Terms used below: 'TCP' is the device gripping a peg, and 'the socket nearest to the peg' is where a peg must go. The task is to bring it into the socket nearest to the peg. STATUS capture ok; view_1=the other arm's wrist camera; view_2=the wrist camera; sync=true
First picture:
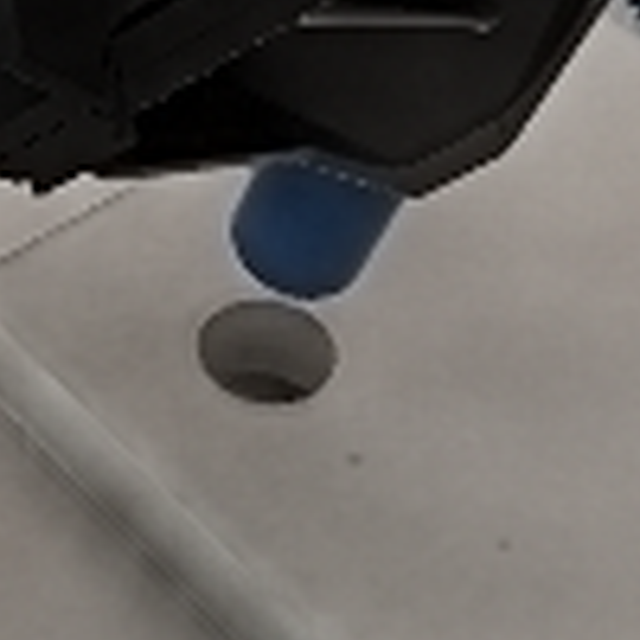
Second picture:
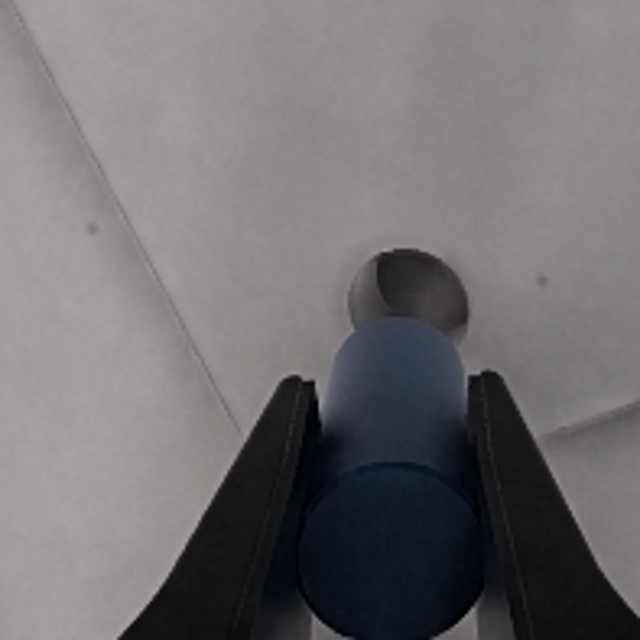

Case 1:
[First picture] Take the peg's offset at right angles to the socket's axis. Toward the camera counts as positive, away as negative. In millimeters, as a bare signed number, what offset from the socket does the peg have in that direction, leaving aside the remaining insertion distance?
4.7

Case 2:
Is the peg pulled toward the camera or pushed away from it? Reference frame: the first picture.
pulled

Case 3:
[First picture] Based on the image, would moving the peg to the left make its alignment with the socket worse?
No

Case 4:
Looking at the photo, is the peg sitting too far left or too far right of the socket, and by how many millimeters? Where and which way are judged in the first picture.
Too far right, 1.9 mm

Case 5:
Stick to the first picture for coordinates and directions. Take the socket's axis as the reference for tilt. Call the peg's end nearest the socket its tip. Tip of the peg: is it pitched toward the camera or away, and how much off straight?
Away, 11°

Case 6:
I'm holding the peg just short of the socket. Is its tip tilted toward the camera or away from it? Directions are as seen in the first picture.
Away from the camera.

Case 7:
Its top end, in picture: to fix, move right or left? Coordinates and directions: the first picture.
left

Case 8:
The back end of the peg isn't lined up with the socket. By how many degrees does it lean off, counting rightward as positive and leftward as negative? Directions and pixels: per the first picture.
+12°

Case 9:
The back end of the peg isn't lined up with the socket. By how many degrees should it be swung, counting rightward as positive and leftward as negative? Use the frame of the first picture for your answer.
-12°
